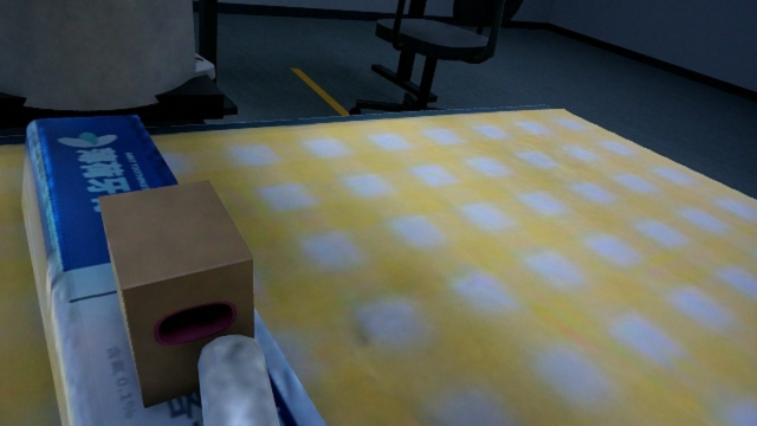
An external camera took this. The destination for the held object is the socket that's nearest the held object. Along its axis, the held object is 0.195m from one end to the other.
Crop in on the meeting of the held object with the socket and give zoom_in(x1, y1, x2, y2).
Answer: zoom_in(130, 236, 320, 426)
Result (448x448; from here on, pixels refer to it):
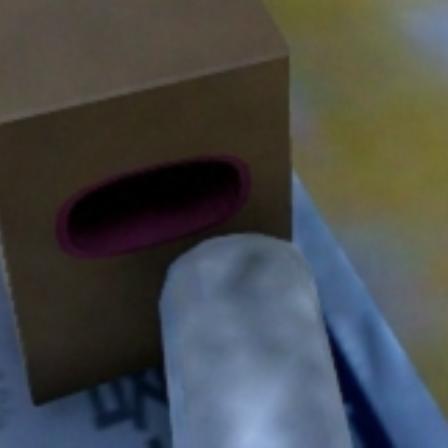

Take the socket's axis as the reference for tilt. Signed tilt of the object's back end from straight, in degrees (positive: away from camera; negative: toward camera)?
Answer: +5°

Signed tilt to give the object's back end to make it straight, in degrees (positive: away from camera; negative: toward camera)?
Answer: -5°

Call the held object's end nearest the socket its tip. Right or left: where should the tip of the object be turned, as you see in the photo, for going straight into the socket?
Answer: left

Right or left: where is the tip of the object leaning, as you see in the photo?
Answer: right

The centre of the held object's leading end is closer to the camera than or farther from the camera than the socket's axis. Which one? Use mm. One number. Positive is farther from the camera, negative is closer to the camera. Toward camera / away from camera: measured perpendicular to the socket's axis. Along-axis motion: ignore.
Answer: 7

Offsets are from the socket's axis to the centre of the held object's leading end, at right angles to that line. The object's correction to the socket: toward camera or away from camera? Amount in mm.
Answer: Toward camera, 7 mm.
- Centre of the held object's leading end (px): (231, 240)
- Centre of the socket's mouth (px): (157, 206)
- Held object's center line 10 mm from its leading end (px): (242, 328)
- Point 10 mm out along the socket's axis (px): (186, 280)
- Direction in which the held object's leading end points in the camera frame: [-0.31, -0.64, 0.70]
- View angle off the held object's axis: 53°
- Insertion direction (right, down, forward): [-0.50, -0.51, 0.70]
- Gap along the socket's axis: 2 mm
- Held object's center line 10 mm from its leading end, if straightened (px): (263, 314)
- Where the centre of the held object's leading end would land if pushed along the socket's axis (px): (225, 227)
